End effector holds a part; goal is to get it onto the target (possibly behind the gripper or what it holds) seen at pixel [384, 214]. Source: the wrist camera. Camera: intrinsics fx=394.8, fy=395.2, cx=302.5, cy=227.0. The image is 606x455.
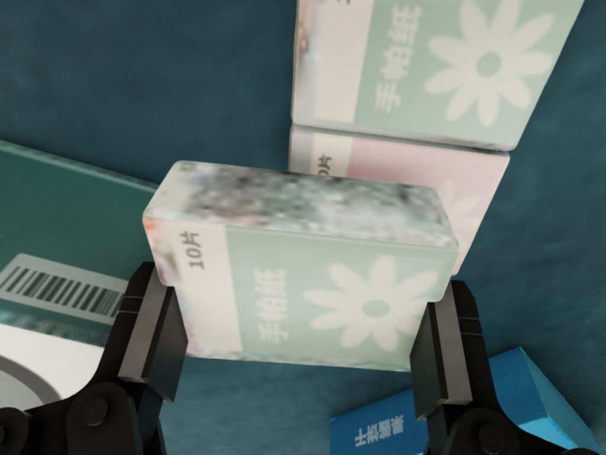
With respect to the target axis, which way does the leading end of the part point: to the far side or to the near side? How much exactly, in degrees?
1° to the near side

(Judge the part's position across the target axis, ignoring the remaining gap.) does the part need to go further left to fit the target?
no

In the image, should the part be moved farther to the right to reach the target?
Yes

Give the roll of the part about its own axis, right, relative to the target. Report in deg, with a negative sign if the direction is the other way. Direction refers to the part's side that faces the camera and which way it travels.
-4

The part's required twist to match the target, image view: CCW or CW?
CW

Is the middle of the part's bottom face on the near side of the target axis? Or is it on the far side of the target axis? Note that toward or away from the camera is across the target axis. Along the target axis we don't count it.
Near side
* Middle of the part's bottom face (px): (304, 239)
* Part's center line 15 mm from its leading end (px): (301, 274)
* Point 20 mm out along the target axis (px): (391, 251)
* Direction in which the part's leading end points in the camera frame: [0.06, -0.62, 0.78]
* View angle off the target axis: 36°
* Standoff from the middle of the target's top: 0.021 m
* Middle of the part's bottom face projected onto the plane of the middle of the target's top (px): (307, 203)
